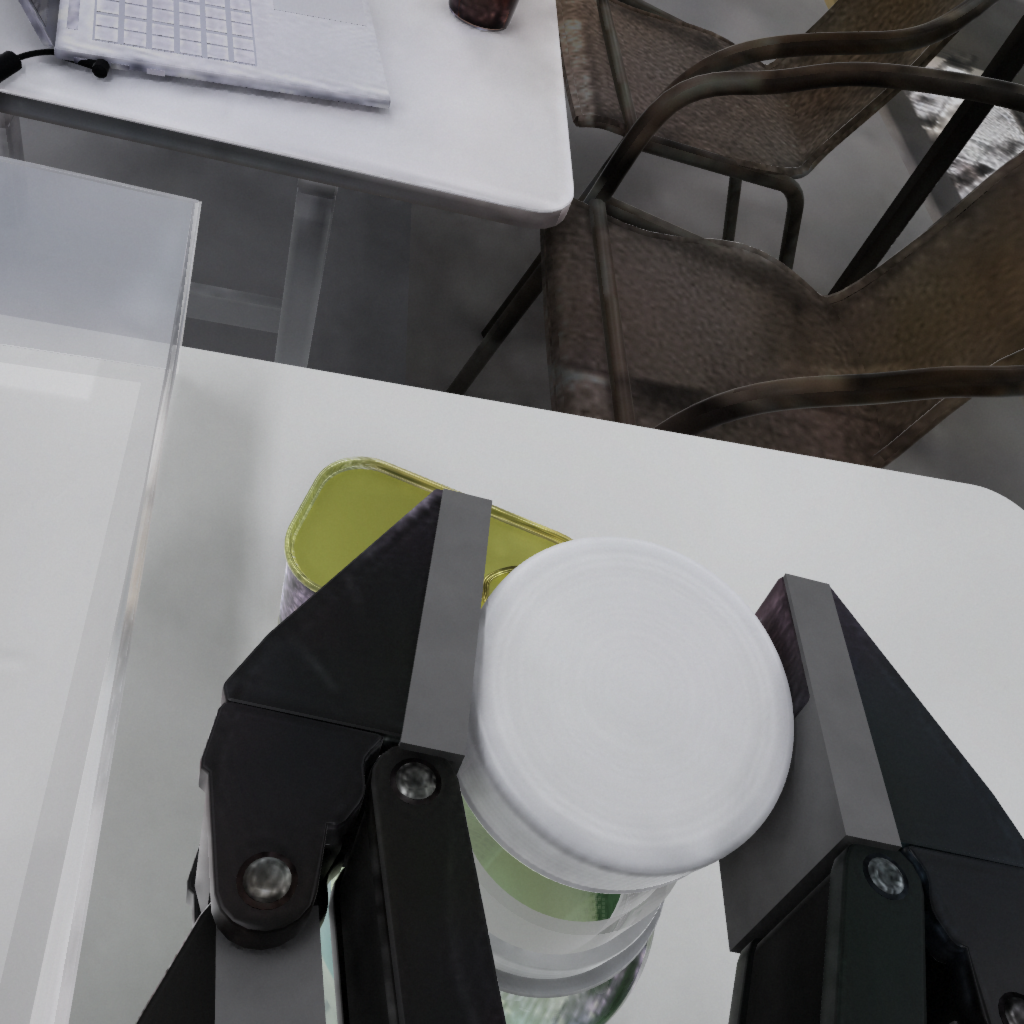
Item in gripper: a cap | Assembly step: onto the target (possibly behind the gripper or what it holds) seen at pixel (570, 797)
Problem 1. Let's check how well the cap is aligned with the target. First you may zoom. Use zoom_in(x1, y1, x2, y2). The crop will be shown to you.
zoom_in(290, 404, 910, 1024)
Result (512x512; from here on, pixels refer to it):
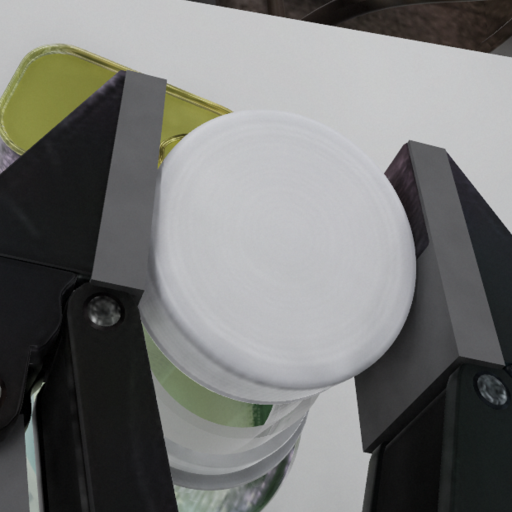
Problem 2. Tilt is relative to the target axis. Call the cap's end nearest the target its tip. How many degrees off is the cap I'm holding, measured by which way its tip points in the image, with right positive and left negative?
2°
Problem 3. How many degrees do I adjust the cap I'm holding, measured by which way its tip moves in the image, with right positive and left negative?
-2°
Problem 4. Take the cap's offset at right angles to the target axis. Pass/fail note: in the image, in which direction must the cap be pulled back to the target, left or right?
Right
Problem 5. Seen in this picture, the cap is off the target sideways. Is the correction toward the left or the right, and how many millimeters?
Toward the right, 2 mm
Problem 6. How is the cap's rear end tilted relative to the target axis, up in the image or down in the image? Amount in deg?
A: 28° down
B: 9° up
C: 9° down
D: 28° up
C
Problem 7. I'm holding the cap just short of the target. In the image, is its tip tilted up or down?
Up
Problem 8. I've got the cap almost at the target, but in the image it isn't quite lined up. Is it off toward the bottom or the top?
top
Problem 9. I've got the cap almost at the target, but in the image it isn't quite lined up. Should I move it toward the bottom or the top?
bottom
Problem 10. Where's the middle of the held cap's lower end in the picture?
x=258, y=260
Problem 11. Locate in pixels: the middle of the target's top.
x=231, y=324
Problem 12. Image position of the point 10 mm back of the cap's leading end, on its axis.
x=282, y=239
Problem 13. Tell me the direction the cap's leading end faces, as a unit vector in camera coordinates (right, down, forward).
[-0.24, 0.47, 0.85]
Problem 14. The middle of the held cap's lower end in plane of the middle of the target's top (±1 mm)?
No
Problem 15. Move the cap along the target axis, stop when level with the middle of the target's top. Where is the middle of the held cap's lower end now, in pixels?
x=217, y=308
